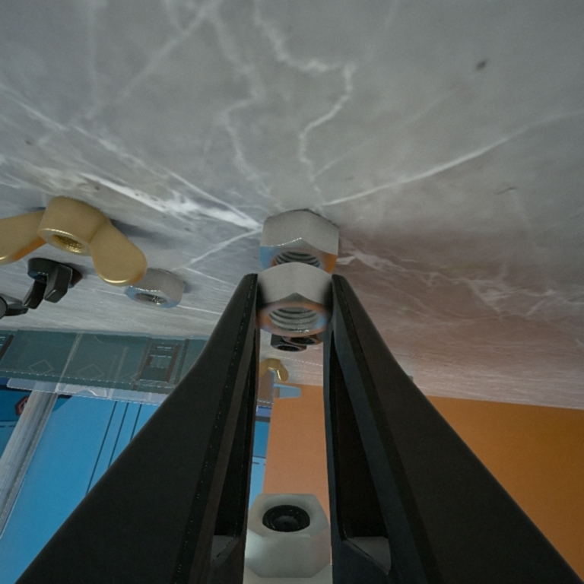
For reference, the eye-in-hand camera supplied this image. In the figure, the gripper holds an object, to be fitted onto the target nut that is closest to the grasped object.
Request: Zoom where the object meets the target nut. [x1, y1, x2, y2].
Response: [230, 200, 380, 350]
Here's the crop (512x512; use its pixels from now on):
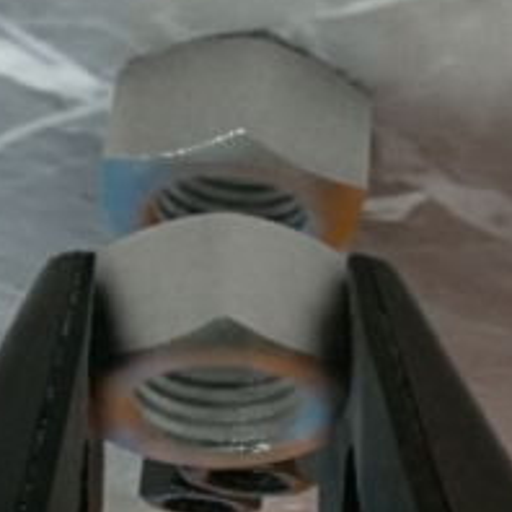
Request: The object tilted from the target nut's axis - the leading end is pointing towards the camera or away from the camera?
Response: away
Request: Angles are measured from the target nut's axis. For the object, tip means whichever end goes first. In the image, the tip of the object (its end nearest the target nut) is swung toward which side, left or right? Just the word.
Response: left
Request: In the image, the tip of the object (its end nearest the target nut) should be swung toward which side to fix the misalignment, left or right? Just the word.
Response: right
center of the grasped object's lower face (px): (219,292)
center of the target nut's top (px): (228,225)
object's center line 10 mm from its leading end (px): (218,391)
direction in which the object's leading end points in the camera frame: [0.01, -0.84, 0.54]
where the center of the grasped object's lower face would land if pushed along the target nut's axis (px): (226,225)
